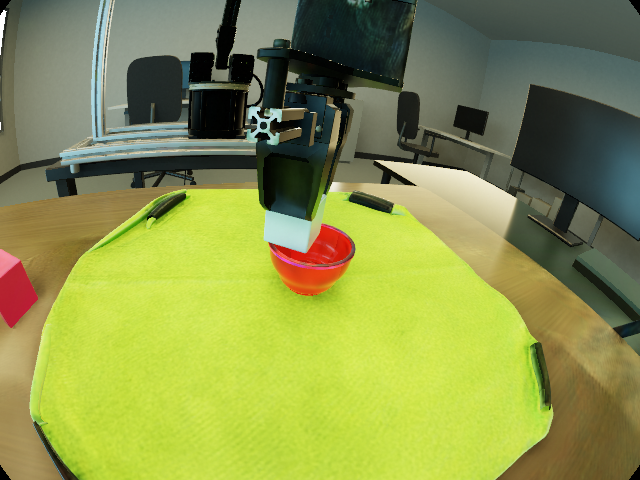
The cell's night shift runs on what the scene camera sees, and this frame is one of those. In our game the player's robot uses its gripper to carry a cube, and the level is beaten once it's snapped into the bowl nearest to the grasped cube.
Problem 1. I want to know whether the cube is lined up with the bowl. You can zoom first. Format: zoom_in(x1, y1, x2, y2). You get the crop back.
zoom_in(190, 200, 380, 390)
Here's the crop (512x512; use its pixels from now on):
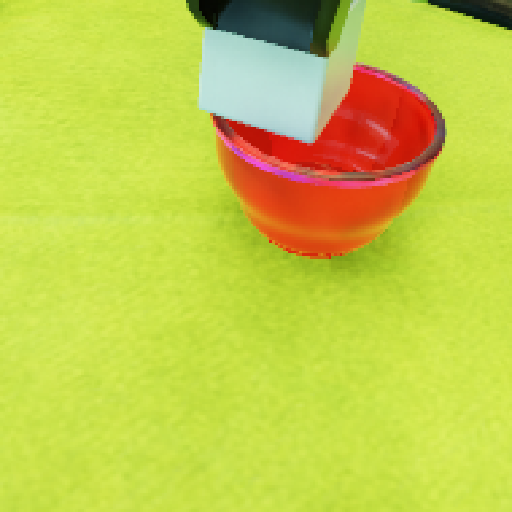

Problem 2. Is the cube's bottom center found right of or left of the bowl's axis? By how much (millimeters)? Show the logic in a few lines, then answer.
Bottom at (277, 100), bowl at (329, 108)
Gap along the axis ≈ 1.0 mm
Pushed straight in, it lands at (276, 104)
Its miss has a component of 53.4 px left
Scale that way ≈ 5.06 px/mm
Offset = 53.4 / 5.06 = 10.6 mm
Final answer: left, 10.6 mm

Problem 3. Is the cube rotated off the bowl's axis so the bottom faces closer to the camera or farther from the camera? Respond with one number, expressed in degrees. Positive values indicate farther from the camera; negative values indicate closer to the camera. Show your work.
If it were straight, the cube would be seen about 60° from end-on
It's seen about 60° from end-on
Its tail end leans 60 - 60 = 0°
Final answer: 0

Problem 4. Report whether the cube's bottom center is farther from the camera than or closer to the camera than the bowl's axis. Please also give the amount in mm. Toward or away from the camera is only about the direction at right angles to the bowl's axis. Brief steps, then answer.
Bottom at (277, 100), bowl at (329, 108)
Gap along the axis ≈ 1.0 mm
Pushed straight in, it lands at (276, 104)
Its miss has a component of 2.8 px closer to the camera
Scale that way ≈ 2.54 px/mm
Offset = 2.8 / 2.54 = 1.1 mm
Final answer: closer, 1.1 mm

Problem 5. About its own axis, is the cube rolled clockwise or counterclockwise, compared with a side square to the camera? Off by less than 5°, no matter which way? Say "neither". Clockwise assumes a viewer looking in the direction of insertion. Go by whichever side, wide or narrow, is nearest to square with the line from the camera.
clockwise

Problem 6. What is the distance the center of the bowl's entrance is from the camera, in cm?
14.4 cm

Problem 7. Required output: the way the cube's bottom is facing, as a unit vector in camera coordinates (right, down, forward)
[-0.17, 0.85, 0.50]

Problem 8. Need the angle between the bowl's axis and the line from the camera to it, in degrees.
60°
